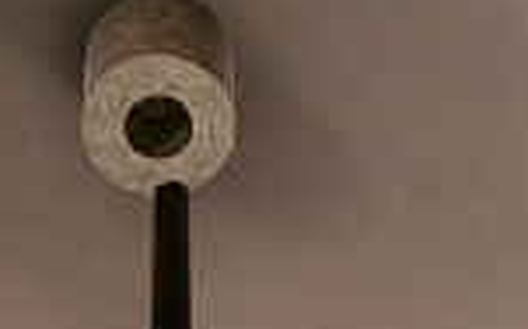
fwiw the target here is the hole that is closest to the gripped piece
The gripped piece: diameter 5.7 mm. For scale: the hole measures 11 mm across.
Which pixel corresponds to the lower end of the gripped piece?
(170, 196)
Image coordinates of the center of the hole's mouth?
(158, 127)
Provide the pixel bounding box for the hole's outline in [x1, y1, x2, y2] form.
[123, 95, 193, 159]
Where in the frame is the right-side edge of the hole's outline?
(193, 128)
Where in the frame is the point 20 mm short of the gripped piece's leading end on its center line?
(170, 266)
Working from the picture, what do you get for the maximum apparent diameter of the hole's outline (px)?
71 px
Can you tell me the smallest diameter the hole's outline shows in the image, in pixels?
64 px
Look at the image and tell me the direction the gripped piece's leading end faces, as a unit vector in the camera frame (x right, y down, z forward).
[-0.01, -0.61, 0.79]
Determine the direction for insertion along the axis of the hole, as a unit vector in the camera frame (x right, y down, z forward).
[-0.01, -0.58, 0.81]
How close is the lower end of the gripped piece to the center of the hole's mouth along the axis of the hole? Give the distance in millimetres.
15 mm
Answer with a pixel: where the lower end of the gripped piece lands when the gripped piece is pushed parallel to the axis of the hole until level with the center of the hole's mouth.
(171, 151)
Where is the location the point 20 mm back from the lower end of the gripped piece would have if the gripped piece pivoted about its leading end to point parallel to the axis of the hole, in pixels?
(170, 261)
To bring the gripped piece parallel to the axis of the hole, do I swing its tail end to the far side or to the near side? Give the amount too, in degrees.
Near side, 2°
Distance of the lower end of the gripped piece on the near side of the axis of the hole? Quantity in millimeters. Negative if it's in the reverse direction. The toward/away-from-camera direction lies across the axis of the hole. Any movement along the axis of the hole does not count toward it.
-4
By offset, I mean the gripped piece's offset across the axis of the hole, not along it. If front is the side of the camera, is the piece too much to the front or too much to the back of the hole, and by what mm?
Too much to the back, 4 mm.
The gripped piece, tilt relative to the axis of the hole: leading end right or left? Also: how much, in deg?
0°
